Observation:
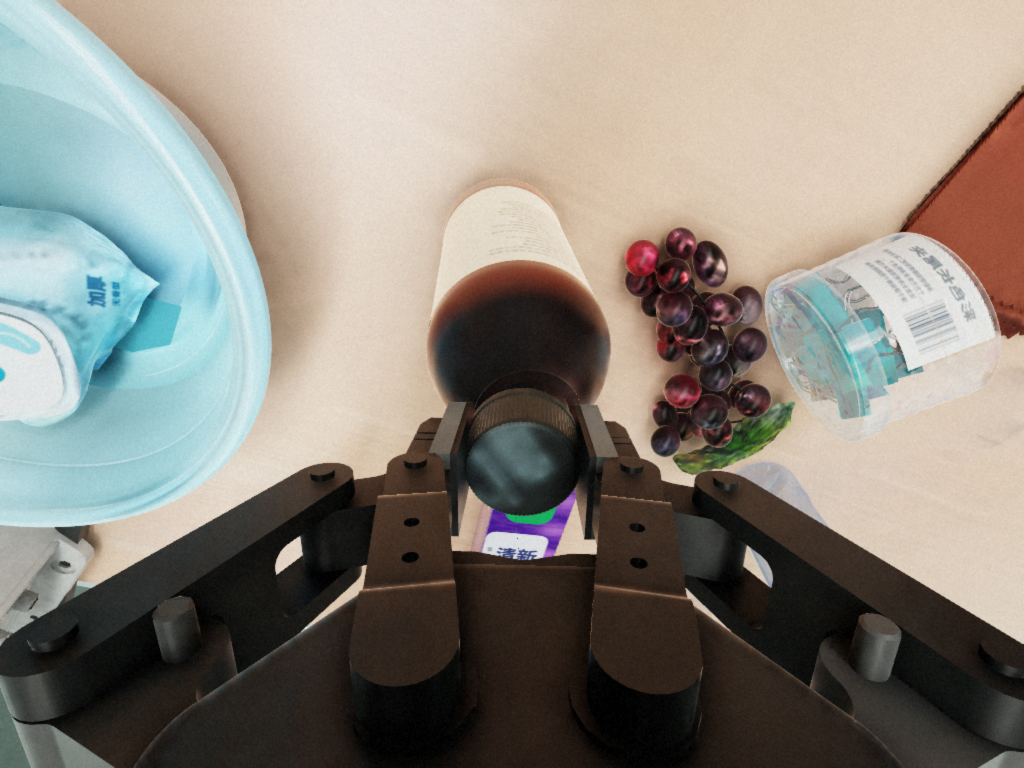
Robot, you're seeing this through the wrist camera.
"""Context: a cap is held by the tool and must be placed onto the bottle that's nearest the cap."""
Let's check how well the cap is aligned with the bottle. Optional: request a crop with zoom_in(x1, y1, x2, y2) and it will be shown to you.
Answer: zoom_in(370, 300, 620, 550)
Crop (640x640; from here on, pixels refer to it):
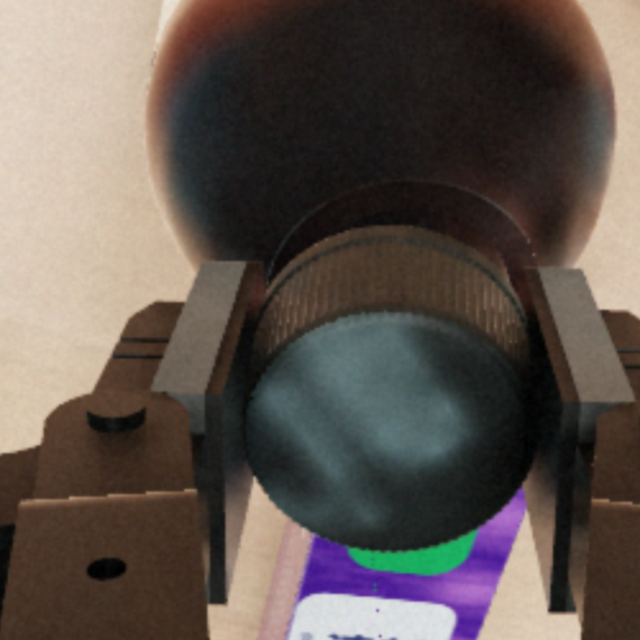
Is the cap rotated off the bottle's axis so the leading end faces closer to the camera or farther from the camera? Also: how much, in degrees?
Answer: 8 degrees farther
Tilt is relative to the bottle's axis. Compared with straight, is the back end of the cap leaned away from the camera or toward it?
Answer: Toward the camera
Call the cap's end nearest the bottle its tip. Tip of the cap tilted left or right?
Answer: Right
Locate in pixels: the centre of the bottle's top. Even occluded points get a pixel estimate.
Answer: (403, 298)
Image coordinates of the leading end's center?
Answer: (390, 348)
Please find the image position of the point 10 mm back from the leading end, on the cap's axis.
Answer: (390, 398)
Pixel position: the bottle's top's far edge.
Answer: (417, 402)
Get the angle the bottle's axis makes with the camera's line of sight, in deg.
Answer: 37
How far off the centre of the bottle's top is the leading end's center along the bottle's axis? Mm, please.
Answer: 9.1 mm
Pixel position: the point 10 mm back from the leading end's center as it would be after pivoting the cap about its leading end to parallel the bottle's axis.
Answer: (398, 408)
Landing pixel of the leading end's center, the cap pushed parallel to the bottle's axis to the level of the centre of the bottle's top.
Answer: (384, 298)
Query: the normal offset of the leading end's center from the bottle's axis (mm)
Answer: 2.2
